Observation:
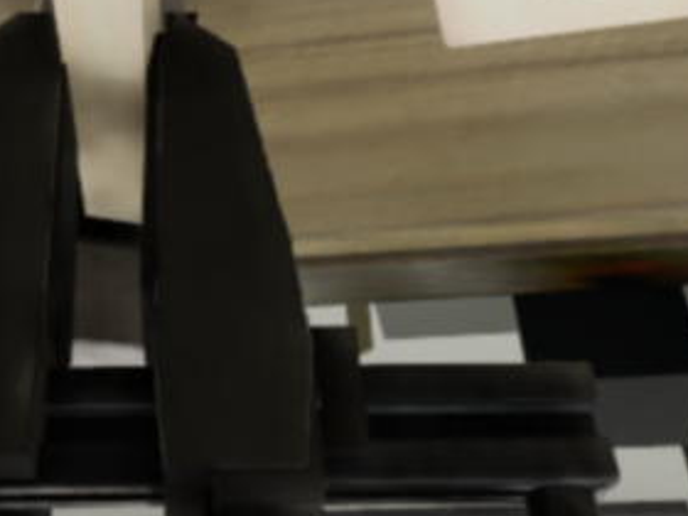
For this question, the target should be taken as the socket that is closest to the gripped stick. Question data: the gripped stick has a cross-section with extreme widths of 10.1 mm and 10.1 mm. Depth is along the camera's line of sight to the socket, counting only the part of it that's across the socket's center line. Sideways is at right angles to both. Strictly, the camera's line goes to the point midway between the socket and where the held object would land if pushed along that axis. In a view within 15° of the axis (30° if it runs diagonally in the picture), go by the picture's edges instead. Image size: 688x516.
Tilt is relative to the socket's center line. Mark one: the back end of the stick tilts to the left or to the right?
left

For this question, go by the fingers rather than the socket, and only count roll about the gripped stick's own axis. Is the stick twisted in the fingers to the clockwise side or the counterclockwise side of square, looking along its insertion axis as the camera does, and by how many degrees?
the clockwise side, 9 degrees

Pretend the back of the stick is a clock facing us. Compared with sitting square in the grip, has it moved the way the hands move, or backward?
It has moved the way the hands move, 9°.

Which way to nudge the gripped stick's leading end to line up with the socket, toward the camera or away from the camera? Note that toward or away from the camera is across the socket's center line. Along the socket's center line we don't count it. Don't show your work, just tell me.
Toward

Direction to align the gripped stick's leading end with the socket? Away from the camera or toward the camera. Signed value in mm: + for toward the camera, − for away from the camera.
+1.5

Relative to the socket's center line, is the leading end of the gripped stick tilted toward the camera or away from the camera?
Away

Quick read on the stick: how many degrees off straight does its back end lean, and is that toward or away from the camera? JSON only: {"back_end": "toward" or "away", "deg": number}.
{"back_end": "toward", "deg": 7}

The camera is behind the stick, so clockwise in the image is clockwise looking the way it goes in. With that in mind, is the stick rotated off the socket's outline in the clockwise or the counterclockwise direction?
It's rotated off in the clockwise direction.

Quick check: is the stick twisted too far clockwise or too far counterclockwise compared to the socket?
clockwise

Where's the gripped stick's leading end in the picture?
(124, 187)

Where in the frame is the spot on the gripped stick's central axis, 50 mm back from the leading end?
(110, 12)

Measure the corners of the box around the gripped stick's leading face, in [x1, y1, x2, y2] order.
[85, 150, 162, 226]

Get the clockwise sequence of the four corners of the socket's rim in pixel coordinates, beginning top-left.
(68, 157), (140, 166), (137, 242), (60, 233)

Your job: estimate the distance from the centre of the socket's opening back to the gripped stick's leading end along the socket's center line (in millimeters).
3.8 mm

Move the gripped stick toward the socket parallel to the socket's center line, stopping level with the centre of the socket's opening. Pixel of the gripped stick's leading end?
(119, 198)

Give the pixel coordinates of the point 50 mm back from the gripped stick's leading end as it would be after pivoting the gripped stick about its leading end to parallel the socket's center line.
(208, 8)

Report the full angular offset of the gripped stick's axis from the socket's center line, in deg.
14 degrees
